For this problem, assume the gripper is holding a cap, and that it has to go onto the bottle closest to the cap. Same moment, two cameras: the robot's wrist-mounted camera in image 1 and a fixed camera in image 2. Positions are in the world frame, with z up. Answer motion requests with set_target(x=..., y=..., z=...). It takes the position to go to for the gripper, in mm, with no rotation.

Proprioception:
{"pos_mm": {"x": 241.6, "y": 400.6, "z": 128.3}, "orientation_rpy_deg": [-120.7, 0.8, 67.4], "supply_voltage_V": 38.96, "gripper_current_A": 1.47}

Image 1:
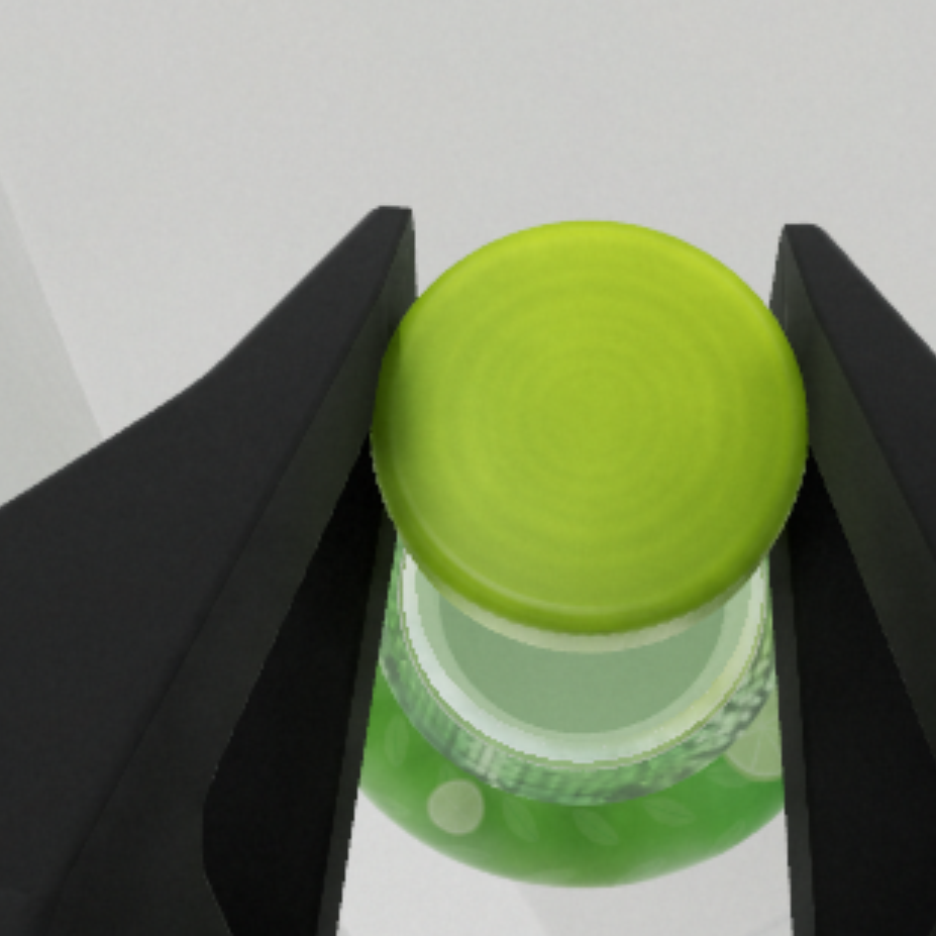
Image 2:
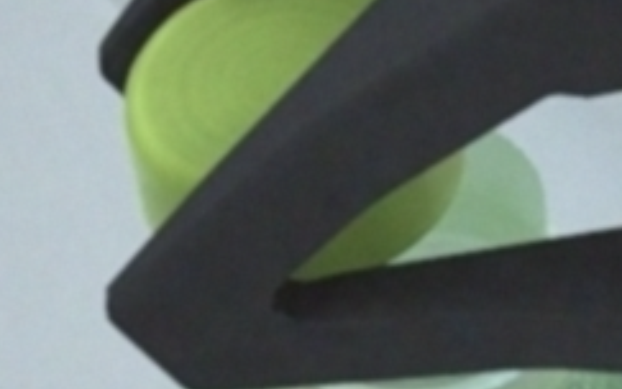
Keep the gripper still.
set_target(x=241.6, y=400.6, z=128.3)
